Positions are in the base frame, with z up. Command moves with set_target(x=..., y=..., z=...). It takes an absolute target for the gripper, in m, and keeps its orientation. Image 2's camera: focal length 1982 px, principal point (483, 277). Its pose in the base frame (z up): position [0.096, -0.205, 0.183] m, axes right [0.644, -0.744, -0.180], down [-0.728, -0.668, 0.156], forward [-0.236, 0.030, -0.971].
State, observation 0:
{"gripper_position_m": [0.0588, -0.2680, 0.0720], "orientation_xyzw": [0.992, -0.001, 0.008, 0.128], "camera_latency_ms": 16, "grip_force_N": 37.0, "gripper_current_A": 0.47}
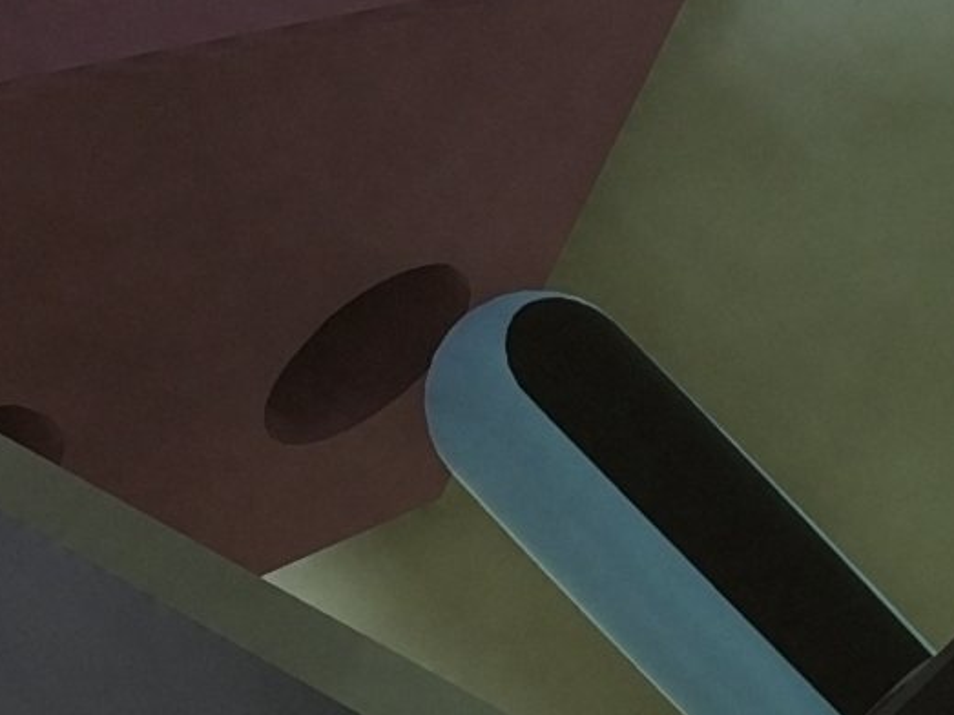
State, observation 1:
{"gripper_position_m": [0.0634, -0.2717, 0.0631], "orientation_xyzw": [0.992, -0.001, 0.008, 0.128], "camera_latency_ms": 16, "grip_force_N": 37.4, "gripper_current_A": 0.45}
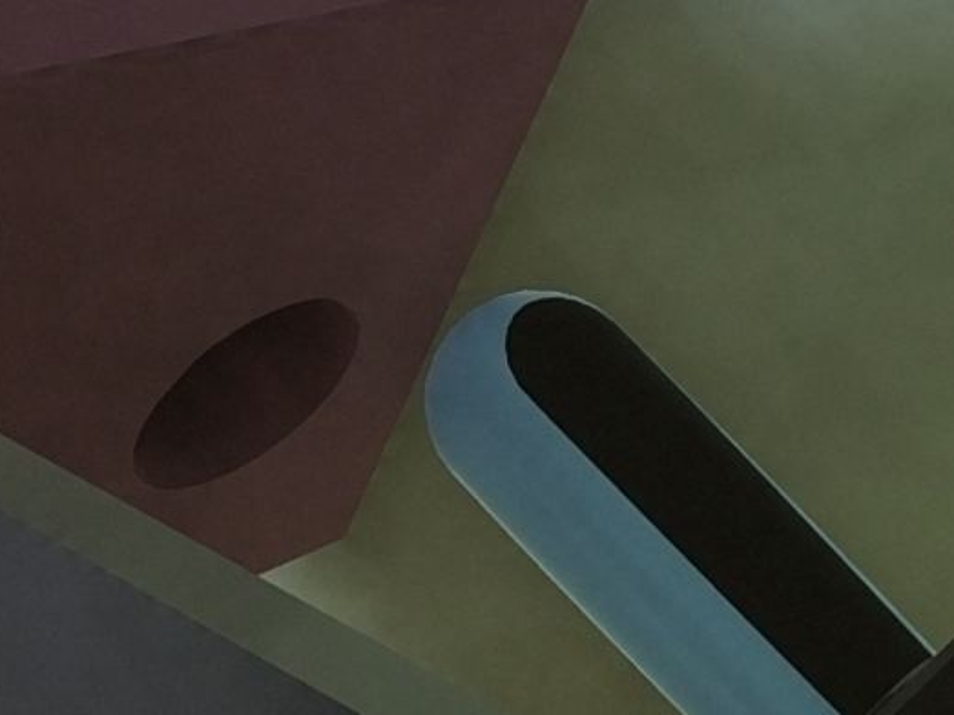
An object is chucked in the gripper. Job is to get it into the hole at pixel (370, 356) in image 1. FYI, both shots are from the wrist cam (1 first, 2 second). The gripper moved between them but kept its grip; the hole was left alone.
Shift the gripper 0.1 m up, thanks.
set_target(x=0.0634, y=-0.2717, z=0.1631)
